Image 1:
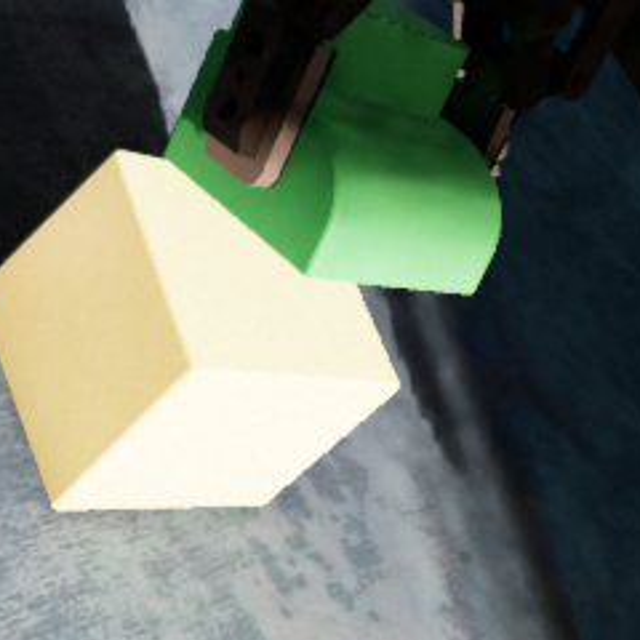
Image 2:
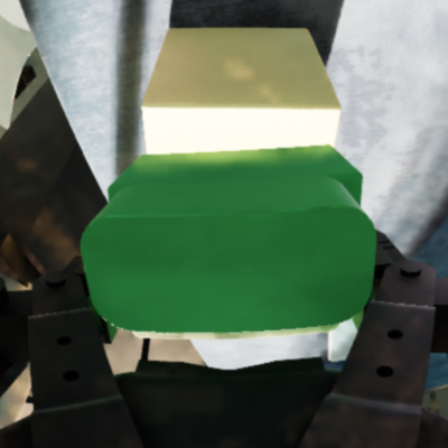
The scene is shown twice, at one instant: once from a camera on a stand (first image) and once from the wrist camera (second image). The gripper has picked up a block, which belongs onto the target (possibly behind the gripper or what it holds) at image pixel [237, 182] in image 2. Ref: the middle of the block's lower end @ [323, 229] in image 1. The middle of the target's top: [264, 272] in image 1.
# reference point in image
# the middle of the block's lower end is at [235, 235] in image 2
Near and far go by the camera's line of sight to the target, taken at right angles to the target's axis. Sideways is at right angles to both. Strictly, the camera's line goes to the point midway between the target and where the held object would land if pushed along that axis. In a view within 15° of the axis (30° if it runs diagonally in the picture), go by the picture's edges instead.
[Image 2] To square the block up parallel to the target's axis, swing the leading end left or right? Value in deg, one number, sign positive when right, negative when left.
+0.1
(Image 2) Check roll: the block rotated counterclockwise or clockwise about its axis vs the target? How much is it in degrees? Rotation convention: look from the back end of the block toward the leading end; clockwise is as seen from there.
Counterclockwise, 4.1 deg
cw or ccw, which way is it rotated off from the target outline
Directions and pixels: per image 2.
ccw
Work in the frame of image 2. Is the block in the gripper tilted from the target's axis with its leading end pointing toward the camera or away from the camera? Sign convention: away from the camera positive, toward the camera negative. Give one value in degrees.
+25.5
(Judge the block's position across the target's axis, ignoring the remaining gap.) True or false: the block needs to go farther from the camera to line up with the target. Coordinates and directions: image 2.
False
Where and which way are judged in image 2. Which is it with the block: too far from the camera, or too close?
Too far from the camera, 3 mm.
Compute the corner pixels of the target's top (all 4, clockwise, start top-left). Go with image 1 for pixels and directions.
[108, 143], [317, 188], [404, 387], [197, 376]
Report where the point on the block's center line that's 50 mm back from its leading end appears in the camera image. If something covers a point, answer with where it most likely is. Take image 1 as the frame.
[403, 58]
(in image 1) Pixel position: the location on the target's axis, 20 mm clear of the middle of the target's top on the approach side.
[309, 229]
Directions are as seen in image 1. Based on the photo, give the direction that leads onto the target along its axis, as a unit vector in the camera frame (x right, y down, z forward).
[-0.73, 0.53, 0.43]
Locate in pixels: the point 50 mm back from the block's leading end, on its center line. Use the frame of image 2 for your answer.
[233, 321]
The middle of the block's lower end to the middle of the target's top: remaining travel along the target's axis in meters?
0.025 m
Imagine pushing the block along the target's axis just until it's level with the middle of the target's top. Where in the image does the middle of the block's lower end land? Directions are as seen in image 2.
[236, 188]
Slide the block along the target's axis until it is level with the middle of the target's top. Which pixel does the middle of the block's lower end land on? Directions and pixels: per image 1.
[267, 281]
